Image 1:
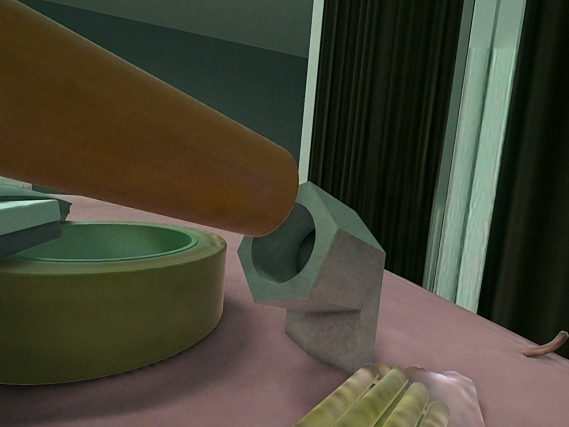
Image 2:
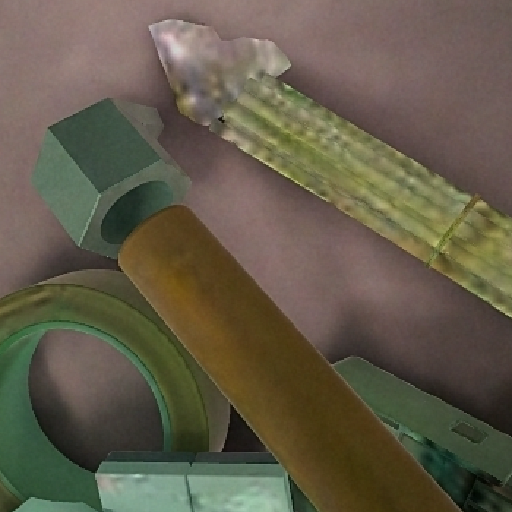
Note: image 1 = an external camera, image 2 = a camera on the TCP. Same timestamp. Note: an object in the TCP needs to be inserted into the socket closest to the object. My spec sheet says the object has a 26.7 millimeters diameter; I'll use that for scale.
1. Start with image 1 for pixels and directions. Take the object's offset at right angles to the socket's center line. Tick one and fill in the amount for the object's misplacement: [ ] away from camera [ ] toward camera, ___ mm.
Toward camera, 2.1 mm

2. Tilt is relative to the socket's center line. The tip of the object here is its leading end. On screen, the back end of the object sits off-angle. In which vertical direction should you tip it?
Up

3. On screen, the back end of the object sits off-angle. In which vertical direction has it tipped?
Down

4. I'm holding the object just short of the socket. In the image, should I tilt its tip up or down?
Down

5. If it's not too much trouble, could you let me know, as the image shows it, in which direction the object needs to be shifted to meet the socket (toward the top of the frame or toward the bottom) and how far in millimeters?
Toward the bottom of the frame, 11.6 mm

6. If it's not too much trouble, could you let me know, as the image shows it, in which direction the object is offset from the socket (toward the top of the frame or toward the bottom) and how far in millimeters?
Toward the top of the frame, 11.6 mm

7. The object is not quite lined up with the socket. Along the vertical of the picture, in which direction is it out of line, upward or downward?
Upward
